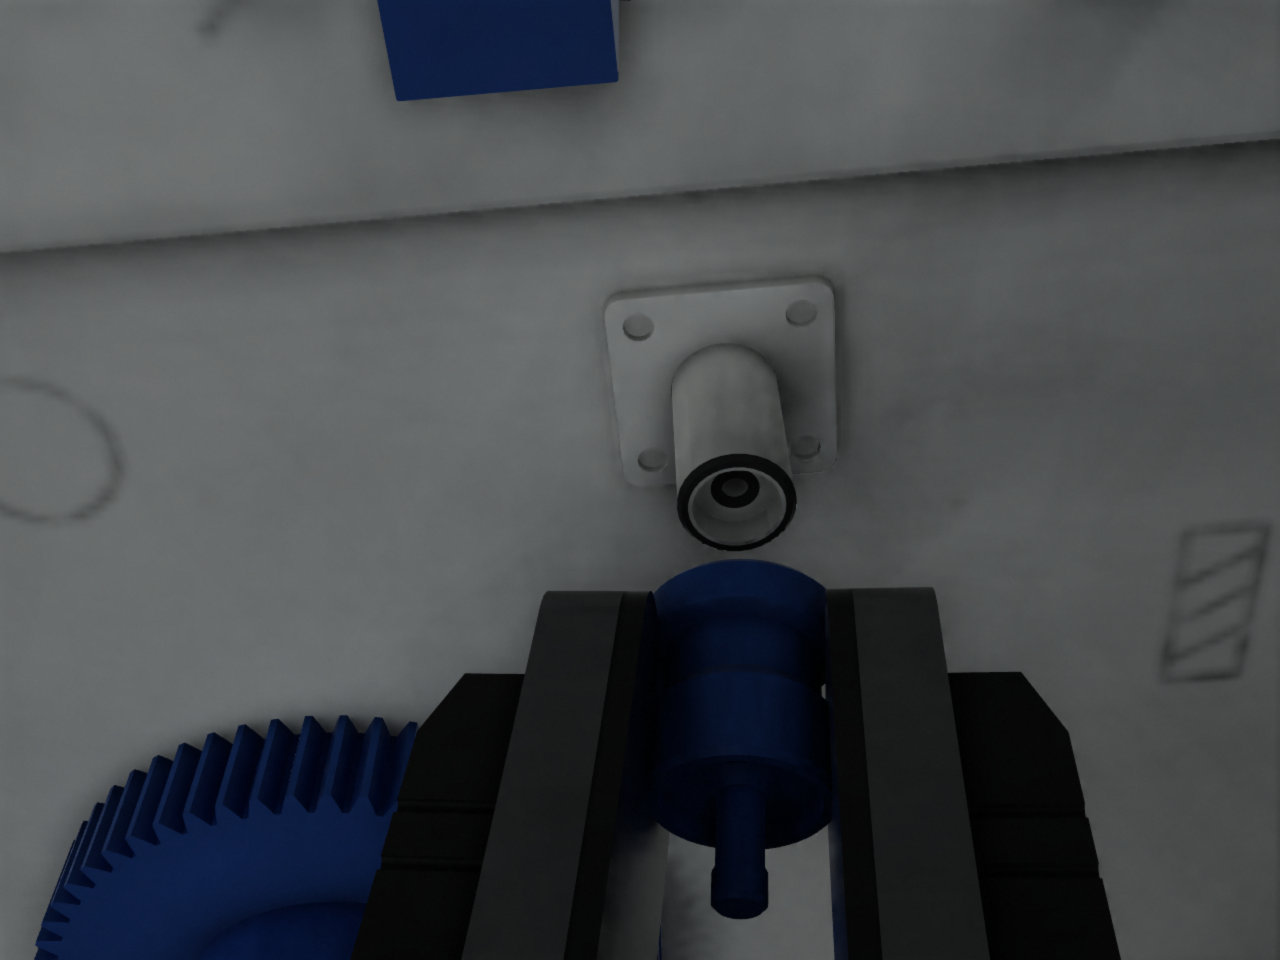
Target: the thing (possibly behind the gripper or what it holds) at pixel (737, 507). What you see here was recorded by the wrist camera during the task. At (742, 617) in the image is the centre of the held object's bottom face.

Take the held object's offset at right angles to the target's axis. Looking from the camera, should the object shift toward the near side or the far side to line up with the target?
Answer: Near side

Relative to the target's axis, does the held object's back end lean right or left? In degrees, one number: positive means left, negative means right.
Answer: 5.2

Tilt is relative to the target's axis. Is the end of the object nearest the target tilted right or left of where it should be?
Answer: right

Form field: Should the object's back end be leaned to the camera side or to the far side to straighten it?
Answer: The back end should be leaned 11.6° to the camera side.

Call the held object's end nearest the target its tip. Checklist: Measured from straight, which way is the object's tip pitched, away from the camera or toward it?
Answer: The tip is pitched 11.6° toward the camera.
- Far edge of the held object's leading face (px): (750, 673)
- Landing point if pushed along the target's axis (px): (738, 570)
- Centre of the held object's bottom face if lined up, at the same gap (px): (741, 553)
